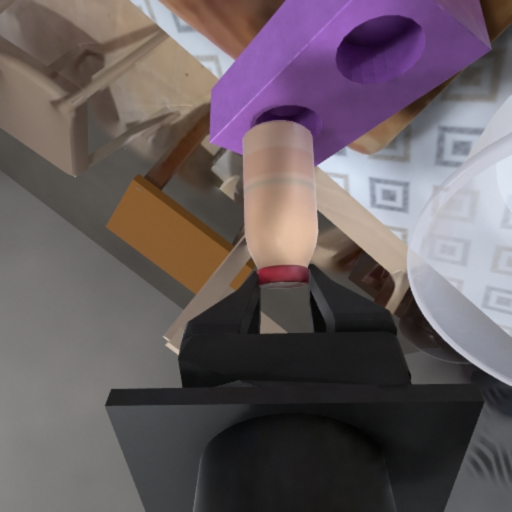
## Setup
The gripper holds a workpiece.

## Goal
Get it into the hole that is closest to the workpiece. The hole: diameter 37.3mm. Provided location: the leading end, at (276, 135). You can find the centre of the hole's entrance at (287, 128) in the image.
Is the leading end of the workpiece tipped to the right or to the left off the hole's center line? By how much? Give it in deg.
0.6 degrees left
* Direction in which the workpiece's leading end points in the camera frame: [-0.03, -0.98, 0.21]
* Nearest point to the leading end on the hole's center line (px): (288, 141)
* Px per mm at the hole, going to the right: 1.8
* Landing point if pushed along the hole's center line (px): (276, 122)
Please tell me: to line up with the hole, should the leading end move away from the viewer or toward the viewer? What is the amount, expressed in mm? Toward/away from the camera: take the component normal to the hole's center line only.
5.4 mm away
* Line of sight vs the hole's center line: 53.2 degrees
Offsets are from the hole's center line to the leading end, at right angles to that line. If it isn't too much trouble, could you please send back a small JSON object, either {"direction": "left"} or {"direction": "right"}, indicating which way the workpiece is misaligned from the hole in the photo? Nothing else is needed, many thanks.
{"direction": "left"}
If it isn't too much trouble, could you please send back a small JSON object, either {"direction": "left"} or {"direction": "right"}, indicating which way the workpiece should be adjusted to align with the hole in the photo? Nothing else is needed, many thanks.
{"direction": "right"}
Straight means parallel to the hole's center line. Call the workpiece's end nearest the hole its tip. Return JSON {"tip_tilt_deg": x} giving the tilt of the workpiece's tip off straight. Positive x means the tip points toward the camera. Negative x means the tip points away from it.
{"tip_tilt_deg": 8.4}
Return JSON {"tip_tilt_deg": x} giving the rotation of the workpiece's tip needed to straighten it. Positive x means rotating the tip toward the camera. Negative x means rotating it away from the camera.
{"tip_tilt_deg": -8.4}
